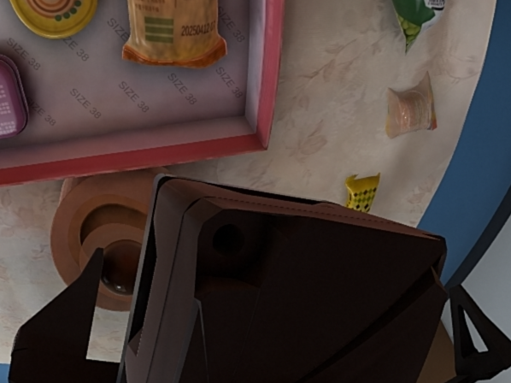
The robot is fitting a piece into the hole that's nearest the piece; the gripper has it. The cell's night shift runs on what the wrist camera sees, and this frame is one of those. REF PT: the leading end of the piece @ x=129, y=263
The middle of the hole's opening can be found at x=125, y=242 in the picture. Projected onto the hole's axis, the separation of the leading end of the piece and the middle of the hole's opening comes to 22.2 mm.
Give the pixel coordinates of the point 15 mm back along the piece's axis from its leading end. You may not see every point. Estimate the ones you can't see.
x=131, y=274
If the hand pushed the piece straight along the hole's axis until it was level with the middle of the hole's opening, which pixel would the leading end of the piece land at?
x=126, y=253
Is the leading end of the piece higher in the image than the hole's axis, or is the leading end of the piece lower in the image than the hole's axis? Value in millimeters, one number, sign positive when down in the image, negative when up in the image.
6
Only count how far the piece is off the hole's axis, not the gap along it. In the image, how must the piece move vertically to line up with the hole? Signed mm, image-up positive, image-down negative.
+6 mm
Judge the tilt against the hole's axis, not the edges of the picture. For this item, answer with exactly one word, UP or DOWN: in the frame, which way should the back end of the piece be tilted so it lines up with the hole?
UP
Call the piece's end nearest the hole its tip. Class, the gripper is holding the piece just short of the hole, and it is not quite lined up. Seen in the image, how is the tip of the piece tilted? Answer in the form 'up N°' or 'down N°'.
up 6.0°
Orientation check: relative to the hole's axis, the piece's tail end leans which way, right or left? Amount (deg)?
left, 0.7 degrees
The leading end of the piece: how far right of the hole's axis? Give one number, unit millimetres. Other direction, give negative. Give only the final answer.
1
